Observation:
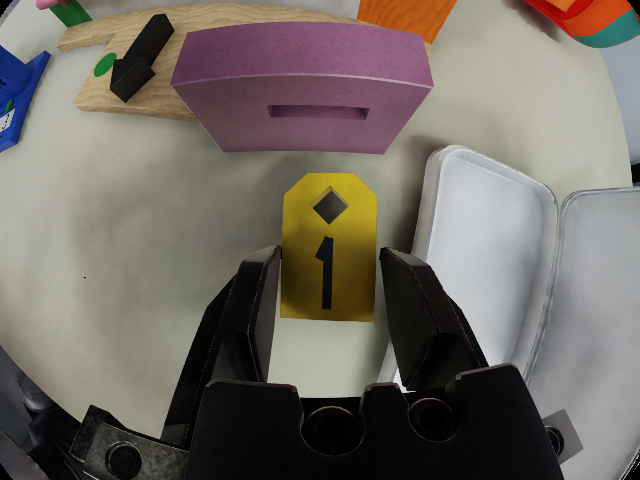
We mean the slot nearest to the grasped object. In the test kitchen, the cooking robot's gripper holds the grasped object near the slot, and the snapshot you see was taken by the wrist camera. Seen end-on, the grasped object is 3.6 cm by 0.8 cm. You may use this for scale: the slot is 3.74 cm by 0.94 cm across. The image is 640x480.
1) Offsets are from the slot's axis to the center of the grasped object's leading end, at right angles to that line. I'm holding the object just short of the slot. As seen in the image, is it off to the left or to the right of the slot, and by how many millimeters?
To the right, 5 mm
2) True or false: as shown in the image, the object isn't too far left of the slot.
True
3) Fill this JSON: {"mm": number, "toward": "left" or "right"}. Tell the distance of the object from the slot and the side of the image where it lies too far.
{"mm": 5, "toward": "right"}
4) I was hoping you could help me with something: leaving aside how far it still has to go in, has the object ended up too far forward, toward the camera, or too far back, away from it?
back
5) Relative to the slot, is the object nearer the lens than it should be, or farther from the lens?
Farther
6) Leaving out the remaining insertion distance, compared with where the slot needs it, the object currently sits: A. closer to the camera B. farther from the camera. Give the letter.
B
